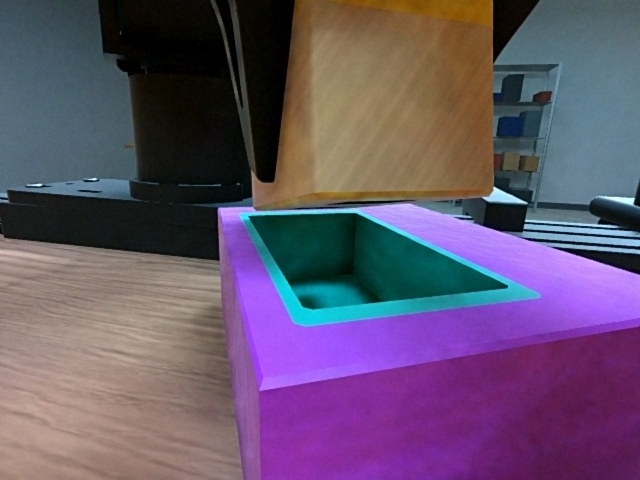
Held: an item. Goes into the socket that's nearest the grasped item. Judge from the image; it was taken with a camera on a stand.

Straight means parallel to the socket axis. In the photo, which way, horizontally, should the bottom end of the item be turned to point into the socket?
Left

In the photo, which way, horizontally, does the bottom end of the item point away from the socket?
Right

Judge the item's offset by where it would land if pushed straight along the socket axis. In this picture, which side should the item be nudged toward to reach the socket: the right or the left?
It should be nudged toward the right.

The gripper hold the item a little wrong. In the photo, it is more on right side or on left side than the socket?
Left side

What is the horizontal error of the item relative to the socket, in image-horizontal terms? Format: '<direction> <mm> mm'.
left 0.8 mm

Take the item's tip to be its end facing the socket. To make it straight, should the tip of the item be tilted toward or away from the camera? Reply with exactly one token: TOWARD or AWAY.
AWAY

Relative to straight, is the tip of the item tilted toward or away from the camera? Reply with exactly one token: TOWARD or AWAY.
TOWARD
